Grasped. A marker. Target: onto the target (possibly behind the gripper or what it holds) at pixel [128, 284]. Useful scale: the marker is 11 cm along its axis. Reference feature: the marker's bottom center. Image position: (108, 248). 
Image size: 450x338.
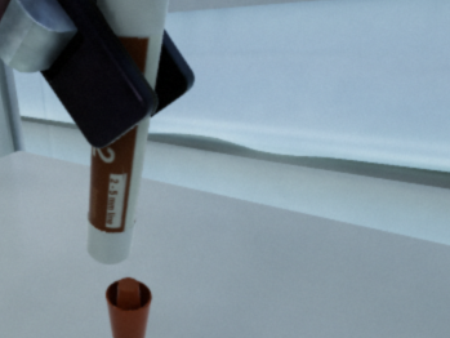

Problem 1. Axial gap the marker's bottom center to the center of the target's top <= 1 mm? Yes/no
no
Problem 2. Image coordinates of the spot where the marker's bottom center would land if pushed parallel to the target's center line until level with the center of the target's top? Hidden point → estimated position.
(109, 279)
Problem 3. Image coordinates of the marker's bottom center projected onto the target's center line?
(128, 252)
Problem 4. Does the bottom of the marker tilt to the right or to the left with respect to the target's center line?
left
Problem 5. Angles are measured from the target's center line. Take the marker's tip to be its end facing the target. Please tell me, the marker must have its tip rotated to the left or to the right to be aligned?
To the right.
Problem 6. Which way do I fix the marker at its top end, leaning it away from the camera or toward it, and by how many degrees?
Away from the camera, 10.1°
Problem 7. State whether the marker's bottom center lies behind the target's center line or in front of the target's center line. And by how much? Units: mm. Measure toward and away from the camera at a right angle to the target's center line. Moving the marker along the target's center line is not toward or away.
2 mm behind
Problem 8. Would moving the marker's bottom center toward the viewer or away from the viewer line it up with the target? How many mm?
2 mm toward
